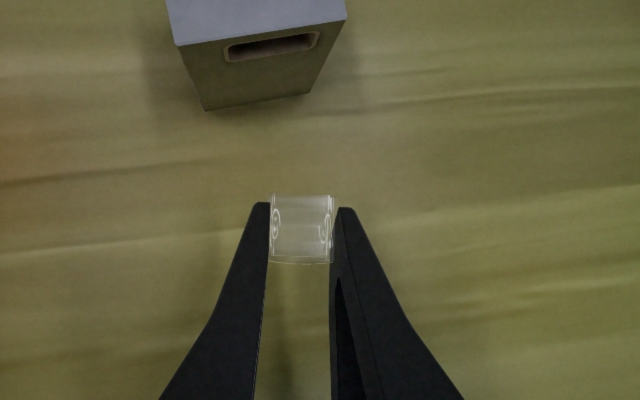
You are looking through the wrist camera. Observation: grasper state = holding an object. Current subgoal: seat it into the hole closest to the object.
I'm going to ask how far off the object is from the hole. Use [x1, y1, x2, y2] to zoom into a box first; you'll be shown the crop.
[120, 0, 490, 370]
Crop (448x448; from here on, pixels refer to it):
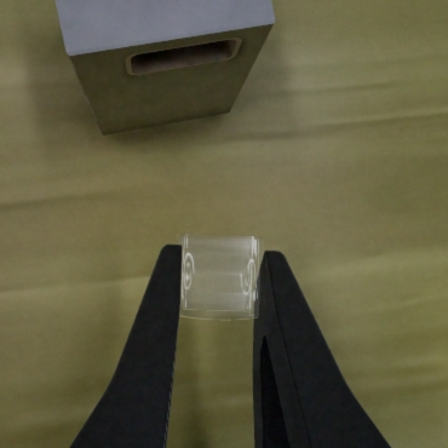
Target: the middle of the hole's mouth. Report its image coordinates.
(183, 57)
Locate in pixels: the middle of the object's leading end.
(219, 237)
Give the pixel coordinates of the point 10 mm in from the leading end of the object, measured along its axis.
(218, 288)
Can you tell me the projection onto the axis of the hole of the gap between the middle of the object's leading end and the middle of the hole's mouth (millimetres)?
35.8
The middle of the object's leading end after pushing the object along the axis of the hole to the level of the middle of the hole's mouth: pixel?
(181, 58)
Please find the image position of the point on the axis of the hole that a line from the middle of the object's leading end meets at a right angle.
(221, 236)
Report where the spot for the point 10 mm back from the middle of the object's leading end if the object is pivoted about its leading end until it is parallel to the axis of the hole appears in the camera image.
(230, 287)
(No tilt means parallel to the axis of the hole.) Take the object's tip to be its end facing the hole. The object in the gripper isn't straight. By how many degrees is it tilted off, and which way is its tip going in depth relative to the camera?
10°, tip away from the camera
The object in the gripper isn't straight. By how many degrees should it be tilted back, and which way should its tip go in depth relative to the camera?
10°, tip toward the camera
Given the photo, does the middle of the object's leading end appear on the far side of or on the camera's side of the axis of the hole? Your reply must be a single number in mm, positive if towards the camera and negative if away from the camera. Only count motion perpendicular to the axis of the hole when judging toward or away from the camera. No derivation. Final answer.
-0.8
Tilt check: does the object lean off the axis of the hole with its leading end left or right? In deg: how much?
14° right
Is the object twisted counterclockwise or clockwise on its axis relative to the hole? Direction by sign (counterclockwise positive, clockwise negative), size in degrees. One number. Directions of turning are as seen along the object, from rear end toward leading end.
1
